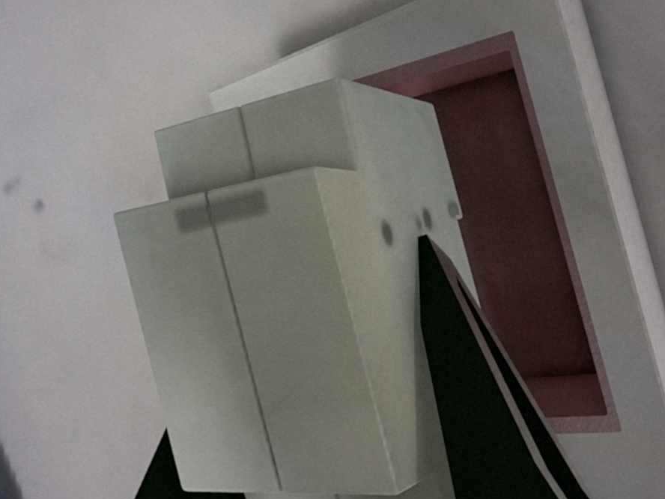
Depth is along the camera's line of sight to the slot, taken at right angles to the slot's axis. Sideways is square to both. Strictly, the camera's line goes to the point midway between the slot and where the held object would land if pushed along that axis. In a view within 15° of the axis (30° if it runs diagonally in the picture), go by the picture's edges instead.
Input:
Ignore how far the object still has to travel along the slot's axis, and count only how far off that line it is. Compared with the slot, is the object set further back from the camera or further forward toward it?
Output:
Further back

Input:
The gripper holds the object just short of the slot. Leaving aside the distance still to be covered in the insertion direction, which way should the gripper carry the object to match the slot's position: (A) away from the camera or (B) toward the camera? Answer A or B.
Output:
B

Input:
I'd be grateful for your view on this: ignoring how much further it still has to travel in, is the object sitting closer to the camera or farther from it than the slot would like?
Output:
farther

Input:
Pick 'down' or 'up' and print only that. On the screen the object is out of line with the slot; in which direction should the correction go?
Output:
up

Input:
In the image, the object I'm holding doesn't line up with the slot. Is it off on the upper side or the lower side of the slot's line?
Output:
lower

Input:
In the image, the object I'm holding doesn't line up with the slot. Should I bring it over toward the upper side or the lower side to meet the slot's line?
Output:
upper
